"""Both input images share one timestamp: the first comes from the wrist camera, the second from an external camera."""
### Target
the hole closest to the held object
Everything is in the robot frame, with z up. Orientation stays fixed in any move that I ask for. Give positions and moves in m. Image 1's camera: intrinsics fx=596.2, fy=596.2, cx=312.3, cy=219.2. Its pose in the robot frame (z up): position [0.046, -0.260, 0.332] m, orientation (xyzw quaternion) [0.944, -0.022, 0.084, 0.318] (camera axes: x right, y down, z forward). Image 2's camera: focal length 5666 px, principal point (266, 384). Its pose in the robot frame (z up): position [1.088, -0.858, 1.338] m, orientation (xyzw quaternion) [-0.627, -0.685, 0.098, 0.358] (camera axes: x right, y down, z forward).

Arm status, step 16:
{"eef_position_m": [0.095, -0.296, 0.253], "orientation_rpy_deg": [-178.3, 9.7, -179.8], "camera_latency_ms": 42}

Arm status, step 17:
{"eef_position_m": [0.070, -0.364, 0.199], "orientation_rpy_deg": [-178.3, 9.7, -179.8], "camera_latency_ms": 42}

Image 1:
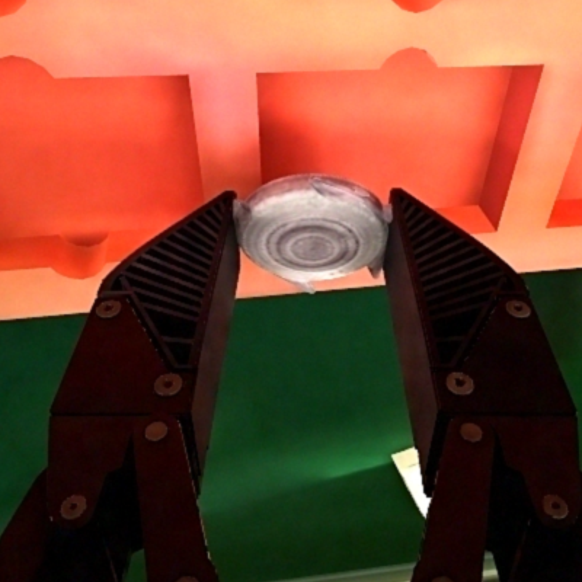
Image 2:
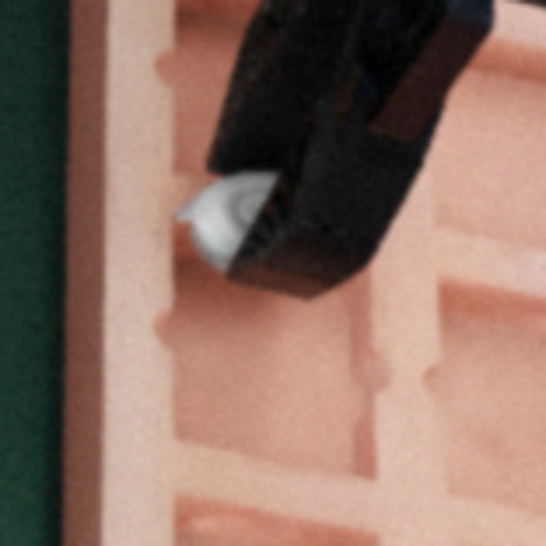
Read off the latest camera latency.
42 ms

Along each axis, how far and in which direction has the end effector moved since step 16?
[-0.025, -0.068, -0.054]

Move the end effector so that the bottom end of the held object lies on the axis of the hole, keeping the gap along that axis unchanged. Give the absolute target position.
[0.097, -0.356, 0.199]
